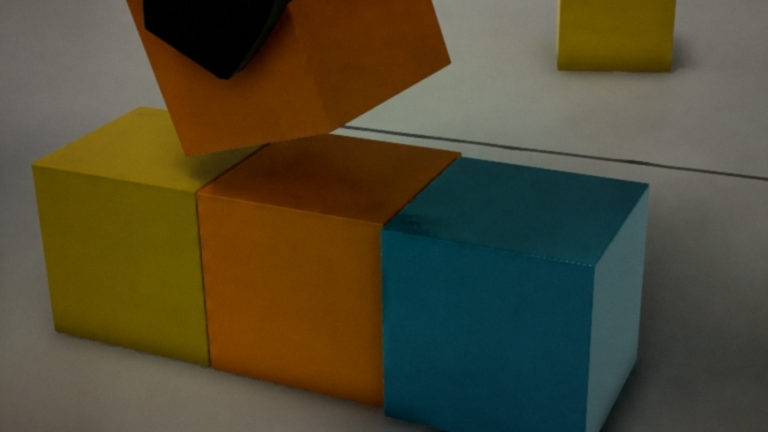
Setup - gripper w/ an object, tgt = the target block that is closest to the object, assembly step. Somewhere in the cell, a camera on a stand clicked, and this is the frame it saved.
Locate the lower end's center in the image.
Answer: (319, 110)
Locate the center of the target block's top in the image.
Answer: (333, 171)
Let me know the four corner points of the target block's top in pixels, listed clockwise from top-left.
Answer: (194, 192), (292, 127), (463, 151), (384, 224)
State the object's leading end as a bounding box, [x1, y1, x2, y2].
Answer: [184, 63, 452, 157]
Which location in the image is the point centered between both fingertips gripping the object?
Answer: (257, 5)
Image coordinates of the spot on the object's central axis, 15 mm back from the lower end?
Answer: (294, 38)
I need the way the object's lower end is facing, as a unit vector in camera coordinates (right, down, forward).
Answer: [0.31, 0.92, 0.25]
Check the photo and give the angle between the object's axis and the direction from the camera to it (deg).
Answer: 81 degrees
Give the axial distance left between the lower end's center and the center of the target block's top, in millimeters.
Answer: 12.8 mm
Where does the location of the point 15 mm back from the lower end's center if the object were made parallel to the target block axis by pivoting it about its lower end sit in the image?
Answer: (316, 36)
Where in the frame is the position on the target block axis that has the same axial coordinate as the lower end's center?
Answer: (331, 111)
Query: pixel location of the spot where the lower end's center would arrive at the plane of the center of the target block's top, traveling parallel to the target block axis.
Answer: (321, 170)
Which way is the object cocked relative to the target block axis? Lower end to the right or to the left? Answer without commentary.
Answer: Right
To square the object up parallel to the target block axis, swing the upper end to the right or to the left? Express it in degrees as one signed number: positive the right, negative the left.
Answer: 17
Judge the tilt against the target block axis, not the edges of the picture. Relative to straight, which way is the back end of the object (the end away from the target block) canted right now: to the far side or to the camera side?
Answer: Far side
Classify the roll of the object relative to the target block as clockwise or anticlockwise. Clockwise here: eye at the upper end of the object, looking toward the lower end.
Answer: Clockwise
